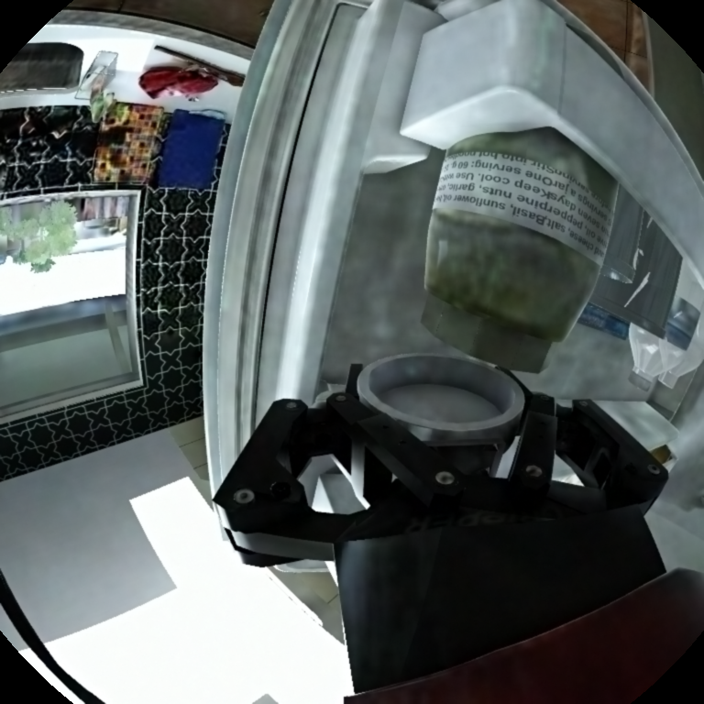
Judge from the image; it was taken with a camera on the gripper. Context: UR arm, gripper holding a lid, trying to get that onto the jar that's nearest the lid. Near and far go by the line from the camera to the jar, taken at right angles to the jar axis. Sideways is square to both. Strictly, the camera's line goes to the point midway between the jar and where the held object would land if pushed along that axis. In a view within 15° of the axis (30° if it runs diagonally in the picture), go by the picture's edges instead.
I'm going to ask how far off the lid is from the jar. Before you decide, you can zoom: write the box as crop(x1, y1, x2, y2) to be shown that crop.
crop(230, 190, 580, 540)
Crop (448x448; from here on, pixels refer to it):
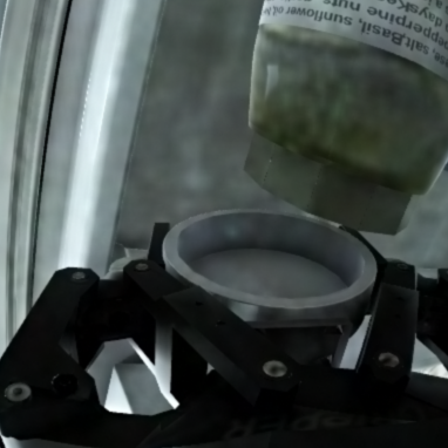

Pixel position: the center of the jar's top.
(326, 192)

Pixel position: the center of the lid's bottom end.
(271, 246)

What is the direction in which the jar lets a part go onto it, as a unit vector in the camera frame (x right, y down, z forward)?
[0.21, -0.89, -0.41]

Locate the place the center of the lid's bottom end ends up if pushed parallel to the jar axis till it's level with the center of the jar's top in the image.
(288, 199)

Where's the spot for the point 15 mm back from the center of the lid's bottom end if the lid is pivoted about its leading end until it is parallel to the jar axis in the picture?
(257, 281)

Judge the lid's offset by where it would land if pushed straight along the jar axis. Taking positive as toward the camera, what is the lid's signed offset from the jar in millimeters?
+27 mm

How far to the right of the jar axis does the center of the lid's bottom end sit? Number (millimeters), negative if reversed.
-12

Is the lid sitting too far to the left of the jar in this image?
Yes

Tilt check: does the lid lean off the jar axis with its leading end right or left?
left

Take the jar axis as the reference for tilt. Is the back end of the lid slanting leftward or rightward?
It slants rightward.
